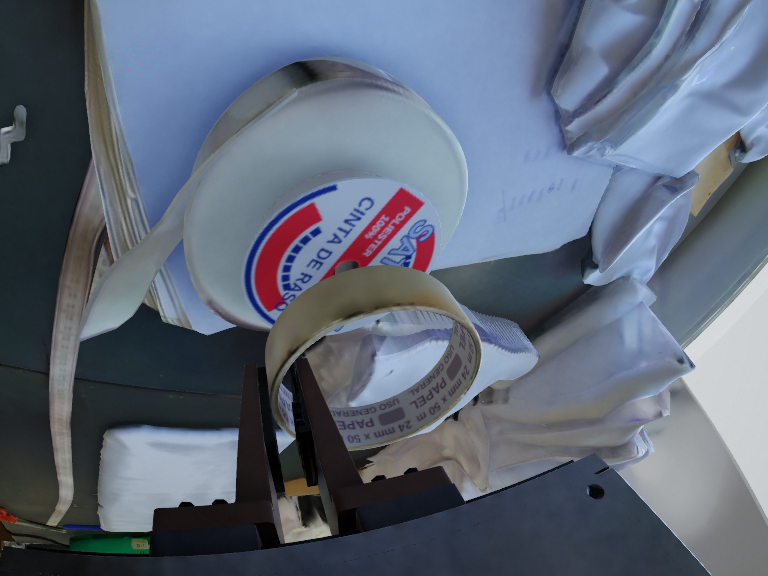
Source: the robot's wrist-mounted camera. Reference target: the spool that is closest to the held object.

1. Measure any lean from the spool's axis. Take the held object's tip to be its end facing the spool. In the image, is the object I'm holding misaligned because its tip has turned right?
Yes
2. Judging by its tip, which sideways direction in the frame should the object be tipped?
Left
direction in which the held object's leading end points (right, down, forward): [-0.29, -0.58, 0.76]
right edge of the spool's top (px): (444, 229)
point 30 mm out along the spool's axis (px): (376, 332)
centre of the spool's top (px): (347, 270)
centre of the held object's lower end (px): (366, 349)
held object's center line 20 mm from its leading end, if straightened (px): (385, 392)
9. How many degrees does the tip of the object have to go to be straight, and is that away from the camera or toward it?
12.9°, toward the camera
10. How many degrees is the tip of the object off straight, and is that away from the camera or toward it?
12.9°, away from the camera
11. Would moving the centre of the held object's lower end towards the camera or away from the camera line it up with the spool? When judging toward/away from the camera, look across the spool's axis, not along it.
towards
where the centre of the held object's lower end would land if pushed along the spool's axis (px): (349, 311)
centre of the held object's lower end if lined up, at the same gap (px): (366, 311)
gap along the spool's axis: 21 mm
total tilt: 13.1°
